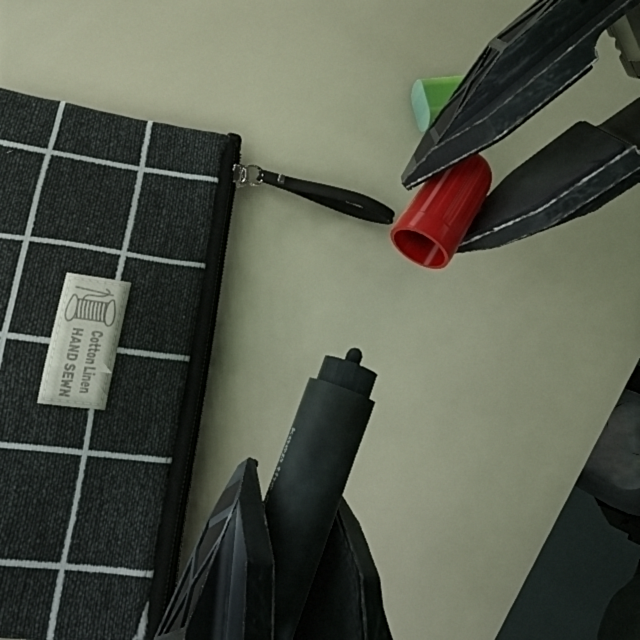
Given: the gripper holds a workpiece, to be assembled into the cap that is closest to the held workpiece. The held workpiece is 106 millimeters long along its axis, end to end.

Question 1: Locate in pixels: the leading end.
(357, 347)

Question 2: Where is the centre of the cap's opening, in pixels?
(418, 248)

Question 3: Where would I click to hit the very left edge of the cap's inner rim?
(394, 234)

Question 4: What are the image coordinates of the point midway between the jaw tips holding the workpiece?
(295, 469)

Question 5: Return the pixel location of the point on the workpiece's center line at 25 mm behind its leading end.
(325, 435)

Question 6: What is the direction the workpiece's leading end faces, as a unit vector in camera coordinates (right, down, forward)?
[0.35, -0.92, 0.19]

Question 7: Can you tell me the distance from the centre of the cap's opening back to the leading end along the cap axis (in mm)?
35

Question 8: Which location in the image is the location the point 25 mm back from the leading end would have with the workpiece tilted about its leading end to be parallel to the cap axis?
(307, 426)

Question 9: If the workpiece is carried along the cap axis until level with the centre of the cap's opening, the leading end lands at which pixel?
(419, 248)

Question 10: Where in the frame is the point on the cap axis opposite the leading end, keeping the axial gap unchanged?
(356, 347)

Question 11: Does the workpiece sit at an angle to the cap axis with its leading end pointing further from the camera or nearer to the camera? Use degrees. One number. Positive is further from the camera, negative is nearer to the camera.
-3

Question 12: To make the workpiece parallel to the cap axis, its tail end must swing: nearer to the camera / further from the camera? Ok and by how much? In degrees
3 deg nearer

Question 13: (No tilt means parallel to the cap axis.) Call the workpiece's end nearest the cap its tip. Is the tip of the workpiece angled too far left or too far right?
Too far left

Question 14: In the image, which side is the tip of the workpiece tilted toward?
Left
